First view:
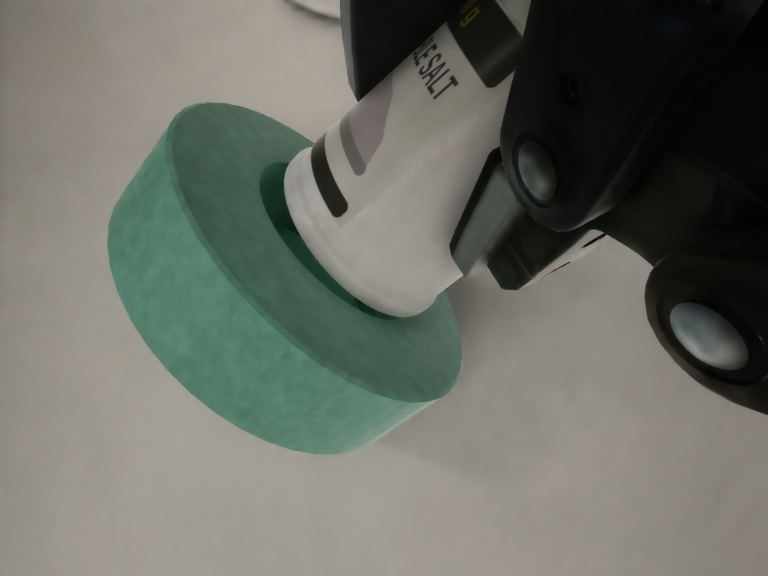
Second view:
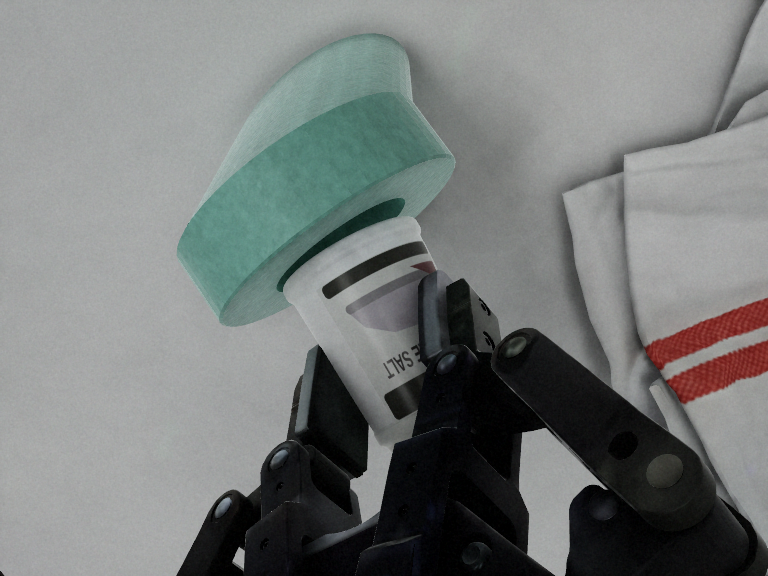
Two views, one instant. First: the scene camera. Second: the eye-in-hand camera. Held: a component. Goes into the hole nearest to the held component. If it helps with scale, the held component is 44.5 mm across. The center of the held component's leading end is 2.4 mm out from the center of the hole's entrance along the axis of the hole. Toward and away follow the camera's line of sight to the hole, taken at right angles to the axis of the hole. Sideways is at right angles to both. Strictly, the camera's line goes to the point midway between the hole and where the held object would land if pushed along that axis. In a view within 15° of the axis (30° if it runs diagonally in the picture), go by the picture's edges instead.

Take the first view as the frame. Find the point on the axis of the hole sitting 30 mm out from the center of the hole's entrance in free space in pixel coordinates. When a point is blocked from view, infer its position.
(444, 142)
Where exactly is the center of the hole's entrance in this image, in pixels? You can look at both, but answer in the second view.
(341, 246)
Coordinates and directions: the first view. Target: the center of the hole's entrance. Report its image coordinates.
(345, 238)
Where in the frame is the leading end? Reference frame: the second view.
(348, 254)
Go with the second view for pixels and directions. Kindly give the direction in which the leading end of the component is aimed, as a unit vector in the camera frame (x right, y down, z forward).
[-0.48, -0.87, 0.14]
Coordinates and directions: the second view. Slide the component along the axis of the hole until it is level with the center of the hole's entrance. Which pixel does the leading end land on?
(344, 247)
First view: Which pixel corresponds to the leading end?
(361, 235)
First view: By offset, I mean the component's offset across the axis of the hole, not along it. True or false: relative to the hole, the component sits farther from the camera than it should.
True
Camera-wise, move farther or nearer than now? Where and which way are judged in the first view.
Nearer
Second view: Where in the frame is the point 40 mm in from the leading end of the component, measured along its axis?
(415, 375)
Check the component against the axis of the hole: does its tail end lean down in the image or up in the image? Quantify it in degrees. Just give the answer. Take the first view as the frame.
down, 4°
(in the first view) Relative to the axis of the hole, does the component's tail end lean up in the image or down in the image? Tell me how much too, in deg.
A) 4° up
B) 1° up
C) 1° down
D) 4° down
D
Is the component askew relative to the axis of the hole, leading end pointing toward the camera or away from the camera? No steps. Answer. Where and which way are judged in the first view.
away
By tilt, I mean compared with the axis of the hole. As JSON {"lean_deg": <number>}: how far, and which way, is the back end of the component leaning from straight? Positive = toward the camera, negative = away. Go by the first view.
{"lean_deg": 5}
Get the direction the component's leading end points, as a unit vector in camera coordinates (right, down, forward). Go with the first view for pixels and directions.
[-0.72, 0.51, 0.48]
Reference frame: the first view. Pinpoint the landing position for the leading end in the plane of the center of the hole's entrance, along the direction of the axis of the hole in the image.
(354, 241)
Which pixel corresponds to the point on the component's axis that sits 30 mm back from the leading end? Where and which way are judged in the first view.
(466, 149)
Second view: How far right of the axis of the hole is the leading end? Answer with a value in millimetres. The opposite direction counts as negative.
0.3
